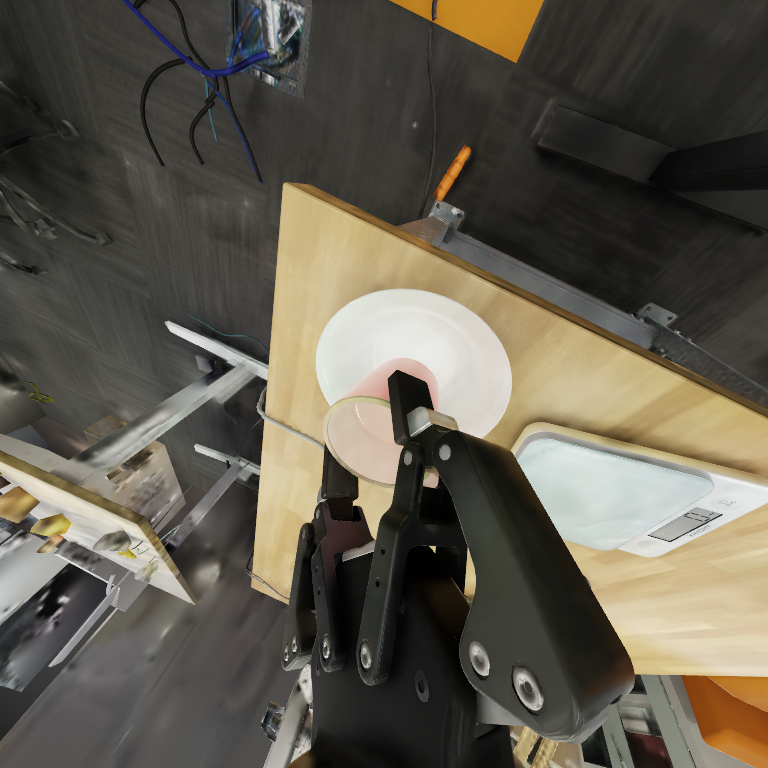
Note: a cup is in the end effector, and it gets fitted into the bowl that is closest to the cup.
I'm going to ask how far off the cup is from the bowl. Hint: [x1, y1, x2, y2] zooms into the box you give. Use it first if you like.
[220, 150, 550, 480]
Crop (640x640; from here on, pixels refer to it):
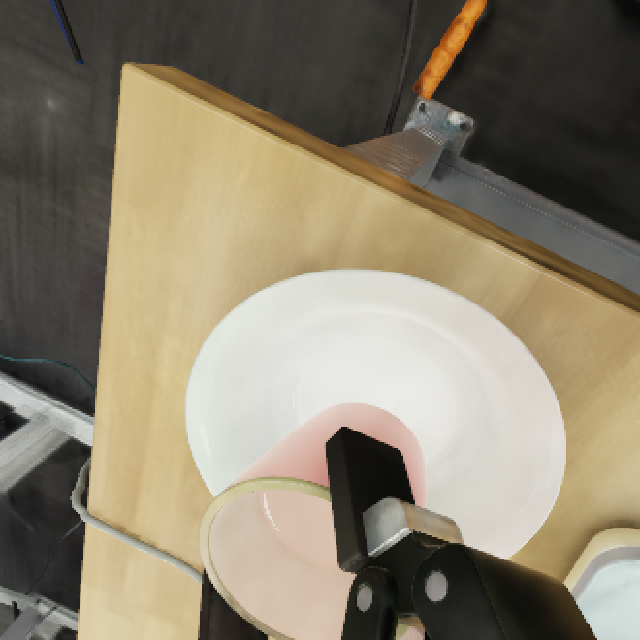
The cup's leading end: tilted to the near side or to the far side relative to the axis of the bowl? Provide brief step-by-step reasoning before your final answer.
Leading end at [361, 458]
50 mm back along its center line: [319, 540]
If it were straight, that would be at [330, 550]
The difference has a component of 5.6 px to the near side
At about 2.17 px/mm, that's 5.6 / 2.17 = 2.6 mm
Its tail end leans asin(2.6 / 50) = 3° that way, so its leading end points to the far side
So: Far side
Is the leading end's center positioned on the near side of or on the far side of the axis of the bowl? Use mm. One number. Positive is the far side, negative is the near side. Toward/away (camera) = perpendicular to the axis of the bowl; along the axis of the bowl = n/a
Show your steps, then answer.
Leading end at [361, 458], bowl at [357, 463]
Gap along the axis ≈ 10.8 mm
Pushed straight in, it lands at [366, 443]
Its miss has a component of 21.8 px to the near side
Scale that way ≈ 1.92 px/mm
Offset = 21.8 / 1.92 = 11.4 mm
So: -11.4
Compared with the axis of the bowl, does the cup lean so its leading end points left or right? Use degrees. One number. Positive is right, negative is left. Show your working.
Leading end at [361, 458]
50 mm back along its center line: [319, 540]
If it were straight, that would be at [330, 550]
The difference has a component of 13.3 px left
At about 3.22 px/mm, that's 13.3 / 3.22 = 4.1 mm
Its tail end leans asin(4.1 / 50) = 5° that way, so its leading end points right
So: 5
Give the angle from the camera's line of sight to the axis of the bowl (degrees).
38°
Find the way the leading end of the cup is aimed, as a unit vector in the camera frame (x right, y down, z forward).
[0.33, -0.50, 0.80]
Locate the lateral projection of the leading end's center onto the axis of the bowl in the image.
[352, 479]
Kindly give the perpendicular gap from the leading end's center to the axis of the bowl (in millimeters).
11.3 mm
